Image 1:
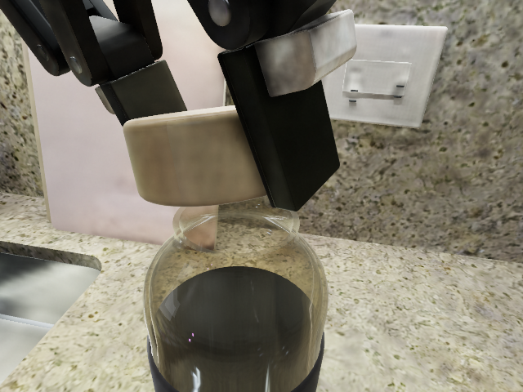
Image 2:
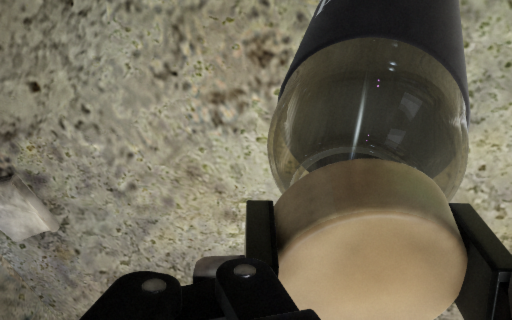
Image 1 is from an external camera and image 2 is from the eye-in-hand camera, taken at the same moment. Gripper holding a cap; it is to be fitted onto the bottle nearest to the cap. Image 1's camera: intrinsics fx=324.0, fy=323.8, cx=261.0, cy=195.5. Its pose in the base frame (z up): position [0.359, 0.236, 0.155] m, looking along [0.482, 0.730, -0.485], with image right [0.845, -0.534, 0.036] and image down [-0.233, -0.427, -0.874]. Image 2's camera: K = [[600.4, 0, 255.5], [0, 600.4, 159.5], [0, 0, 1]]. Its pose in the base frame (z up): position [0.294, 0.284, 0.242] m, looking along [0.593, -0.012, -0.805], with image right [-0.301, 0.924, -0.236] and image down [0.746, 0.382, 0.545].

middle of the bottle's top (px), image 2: [354, 204]

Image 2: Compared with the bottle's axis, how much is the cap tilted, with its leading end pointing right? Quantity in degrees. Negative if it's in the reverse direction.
-14

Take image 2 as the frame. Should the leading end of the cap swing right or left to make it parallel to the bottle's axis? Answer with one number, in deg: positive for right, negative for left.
+14
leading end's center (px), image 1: [225, 181]

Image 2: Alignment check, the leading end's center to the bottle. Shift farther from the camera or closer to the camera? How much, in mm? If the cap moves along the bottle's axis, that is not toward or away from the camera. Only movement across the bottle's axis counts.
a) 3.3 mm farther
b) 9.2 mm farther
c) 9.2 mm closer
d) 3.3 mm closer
a

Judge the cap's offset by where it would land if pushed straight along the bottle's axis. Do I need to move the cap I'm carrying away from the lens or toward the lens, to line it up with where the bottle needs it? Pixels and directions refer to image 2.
I need to move it away from the lens.
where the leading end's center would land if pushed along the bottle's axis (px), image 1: [226, 219]
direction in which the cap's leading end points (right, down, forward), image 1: [0.11, 0.95, 0.30]
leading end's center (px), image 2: [356, 225]
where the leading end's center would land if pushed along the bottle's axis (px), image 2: [361, 196]
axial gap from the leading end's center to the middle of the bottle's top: 13.8 mm
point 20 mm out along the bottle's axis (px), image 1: [237, 160]
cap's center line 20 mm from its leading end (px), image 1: [215, 113]
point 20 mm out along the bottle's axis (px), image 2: [347, 248]

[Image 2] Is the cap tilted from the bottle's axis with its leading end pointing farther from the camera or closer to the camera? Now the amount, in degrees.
closer, 3°

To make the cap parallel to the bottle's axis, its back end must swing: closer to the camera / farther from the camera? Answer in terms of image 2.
closer
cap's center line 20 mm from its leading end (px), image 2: [367, 280]
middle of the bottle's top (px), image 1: [237, 217]

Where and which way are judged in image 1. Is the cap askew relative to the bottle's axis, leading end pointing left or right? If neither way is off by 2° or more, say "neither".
right

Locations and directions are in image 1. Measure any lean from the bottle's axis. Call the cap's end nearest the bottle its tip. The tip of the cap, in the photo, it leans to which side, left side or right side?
right

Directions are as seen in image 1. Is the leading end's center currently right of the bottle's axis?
no

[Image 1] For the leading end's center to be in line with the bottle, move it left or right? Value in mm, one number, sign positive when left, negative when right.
-3.5
